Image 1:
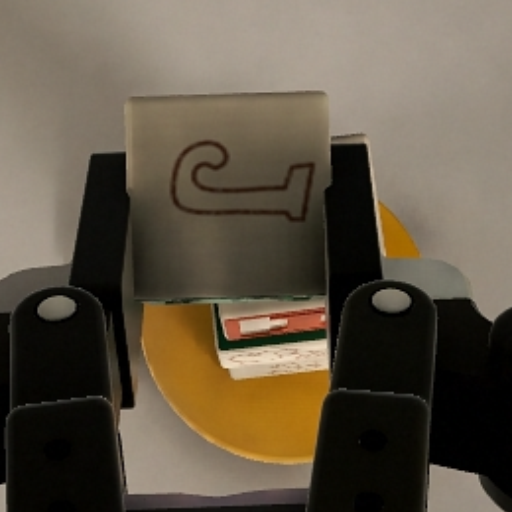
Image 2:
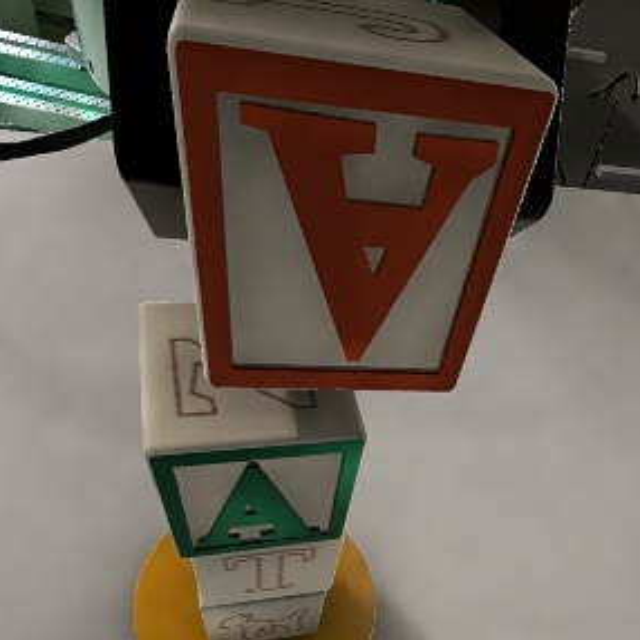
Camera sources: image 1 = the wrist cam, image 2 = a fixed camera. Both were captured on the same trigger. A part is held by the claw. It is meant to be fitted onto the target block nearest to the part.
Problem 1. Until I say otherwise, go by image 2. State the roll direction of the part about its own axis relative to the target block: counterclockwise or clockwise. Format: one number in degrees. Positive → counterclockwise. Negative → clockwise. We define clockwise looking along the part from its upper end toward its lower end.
-6
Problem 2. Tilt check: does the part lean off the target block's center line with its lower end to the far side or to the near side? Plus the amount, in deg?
near side, 7°
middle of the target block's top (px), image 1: [295, 224]
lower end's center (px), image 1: [234, 213]
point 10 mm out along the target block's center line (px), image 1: [296, 212]
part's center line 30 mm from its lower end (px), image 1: [229, 194]
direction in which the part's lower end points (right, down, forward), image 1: [0.01, 0.07, 1.00]
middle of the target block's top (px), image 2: [247, 364]
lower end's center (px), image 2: [323, 323]
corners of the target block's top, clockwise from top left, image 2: [135, 297], [328, 295], [371, 437], [140, 455]
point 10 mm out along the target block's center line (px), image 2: [245, 304]
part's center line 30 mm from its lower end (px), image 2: [352, 16]
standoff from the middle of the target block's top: 8.0 mm
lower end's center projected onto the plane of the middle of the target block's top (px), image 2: [318, 368]
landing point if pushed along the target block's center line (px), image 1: [235, 222]
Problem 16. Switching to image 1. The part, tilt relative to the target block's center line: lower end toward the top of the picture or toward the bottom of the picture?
up
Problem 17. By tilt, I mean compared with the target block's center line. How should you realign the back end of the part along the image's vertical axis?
Tilt it up
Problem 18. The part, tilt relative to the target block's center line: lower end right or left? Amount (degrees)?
0°
